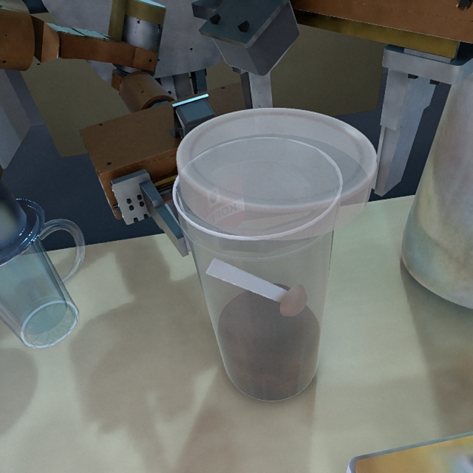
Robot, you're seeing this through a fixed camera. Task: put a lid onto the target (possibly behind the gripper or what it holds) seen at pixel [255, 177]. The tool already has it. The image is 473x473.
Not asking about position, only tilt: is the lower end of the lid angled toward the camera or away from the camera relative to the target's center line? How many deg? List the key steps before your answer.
Lower end at (273, 177)
10 mm back along its center line: (274, 160)
If it were straight, that would be at (272, 161)
The difference has a component of 0.3 px away from the camera
At about 1.09 px/mm, that's 0.3 / 1.09 = 0.3 mm
Its upper end leans asin(0.3 / 10) = 2° that way, so its lower end points toward the camera
So: toward, 2°
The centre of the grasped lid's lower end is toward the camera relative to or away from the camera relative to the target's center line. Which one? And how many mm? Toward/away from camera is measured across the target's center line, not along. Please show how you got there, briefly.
Lower end at (273, 177), target at (255, 177)
Gap along the axis ≈ 8.3 mm
Pushed straight on, it lands at (274, 190)
Its miss has a component of 14.2 px toward the camera
Scale that way ≈ 1.07 px/mm
Offset = 14.2 / 1.07 = 13.3 mm
So: toward, 13.3 mm
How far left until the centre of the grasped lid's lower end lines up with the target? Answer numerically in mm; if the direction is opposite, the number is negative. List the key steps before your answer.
Lower end at (273, 177), target at (255, 177)
Gap along the axis ≈ 8.3 mm
Pushed straight on, it lands at (274, 190)
Its miss has a component of 18.1 px right
Scale that way ≈ 1.83 px/mm
Offset = 18.1 / 1.83 = 9.9 mm
So: +9.9
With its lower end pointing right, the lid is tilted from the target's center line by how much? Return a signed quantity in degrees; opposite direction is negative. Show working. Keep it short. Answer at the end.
Lower end at (273, 177)
10 mm back along its center line: (274, 160)
If it were straight, that would be at (272, 161)
The difference has a component of 1.6 px right
At about 2.0 px/mm, that's 1.6 / 2.0 = 0.8 mm
Its upper end leans asin(0.8 / 10) = 5° that way, so its lower end points left
So: -5
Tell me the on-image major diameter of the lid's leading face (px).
190 px
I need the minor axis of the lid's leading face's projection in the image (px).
106 px
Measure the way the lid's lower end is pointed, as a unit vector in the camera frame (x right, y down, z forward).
[0.02, 0.75, 0.66]
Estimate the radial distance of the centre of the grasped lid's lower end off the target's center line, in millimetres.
16.5 mm
